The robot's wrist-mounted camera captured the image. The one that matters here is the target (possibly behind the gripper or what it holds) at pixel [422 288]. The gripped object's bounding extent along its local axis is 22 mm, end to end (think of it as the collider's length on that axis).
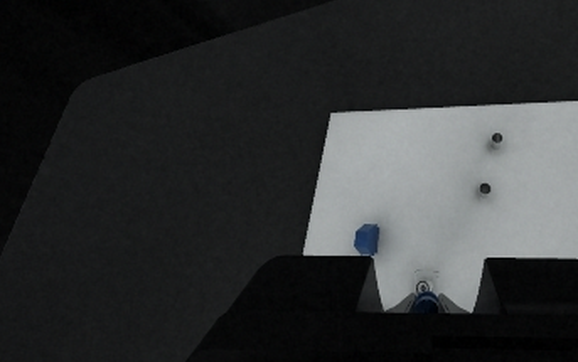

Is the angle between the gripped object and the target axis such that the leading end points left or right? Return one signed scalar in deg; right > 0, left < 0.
-9.6

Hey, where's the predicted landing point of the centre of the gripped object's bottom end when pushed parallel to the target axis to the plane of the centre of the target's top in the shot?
[433, 298]

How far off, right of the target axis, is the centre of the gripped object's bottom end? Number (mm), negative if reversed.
7

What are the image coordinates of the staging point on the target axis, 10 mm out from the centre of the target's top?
[419, 290]

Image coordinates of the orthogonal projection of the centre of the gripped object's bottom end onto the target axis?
[415, 293]

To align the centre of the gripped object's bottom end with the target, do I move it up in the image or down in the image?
up

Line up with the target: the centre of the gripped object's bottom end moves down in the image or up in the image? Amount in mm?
up, 5 mm

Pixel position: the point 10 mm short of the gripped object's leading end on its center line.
[426, 310]

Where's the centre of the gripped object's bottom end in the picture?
[427, 305]

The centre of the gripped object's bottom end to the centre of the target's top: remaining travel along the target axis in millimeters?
Can't tell exactly when looking along the axis: roughly 4 to 25 mm. A side view would settle it.

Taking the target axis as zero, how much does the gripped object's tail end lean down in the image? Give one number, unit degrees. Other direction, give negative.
5.3
